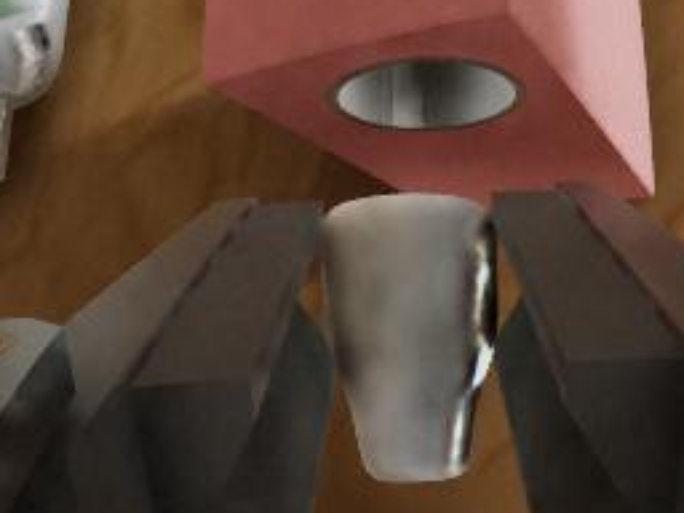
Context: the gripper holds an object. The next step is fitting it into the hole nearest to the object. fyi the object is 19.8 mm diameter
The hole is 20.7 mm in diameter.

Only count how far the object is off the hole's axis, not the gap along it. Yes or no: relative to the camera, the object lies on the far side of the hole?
No
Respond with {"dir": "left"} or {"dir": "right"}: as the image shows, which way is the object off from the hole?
{"dir": "left"}
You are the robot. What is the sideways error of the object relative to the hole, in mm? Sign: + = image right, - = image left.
-2 mm
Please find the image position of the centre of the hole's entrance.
(426, 97)
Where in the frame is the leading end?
(407, 211)
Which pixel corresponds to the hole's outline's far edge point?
(426, 127)
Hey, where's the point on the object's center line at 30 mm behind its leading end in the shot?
(412, 478)
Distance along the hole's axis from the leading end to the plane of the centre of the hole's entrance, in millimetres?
15 mm
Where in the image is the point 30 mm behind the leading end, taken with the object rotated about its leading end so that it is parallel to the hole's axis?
(413, 478)
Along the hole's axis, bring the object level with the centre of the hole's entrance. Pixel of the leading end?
(405, 90)
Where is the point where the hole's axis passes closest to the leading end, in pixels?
(429, 216)
